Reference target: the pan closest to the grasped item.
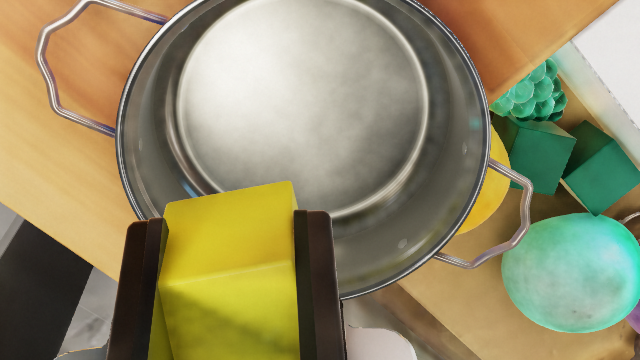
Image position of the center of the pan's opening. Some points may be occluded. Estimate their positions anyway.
x=305, y=160

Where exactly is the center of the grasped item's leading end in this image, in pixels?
x=245, y=245

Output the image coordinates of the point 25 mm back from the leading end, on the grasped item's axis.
x=237, y=320

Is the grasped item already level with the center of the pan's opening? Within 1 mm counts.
no

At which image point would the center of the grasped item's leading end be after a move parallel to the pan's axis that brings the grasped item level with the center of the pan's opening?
x=251, y=182

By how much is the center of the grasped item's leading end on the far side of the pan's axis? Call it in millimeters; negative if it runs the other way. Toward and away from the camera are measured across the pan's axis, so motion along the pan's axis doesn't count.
7.1

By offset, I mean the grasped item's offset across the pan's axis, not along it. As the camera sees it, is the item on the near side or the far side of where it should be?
the far side

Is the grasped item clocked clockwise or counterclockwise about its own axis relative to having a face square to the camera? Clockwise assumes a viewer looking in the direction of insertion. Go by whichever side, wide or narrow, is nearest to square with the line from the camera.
counterclockwise

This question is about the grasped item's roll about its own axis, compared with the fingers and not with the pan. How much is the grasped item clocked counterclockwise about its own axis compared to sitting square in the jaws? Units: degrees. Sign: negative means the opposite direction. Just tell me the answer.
9

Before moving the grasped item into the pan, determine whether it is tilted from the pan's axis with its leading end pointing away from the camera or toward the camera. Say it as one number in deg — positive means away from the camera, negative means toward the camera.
-1

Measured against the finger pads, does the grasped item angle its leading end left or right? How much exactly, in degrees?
right, 1 degree
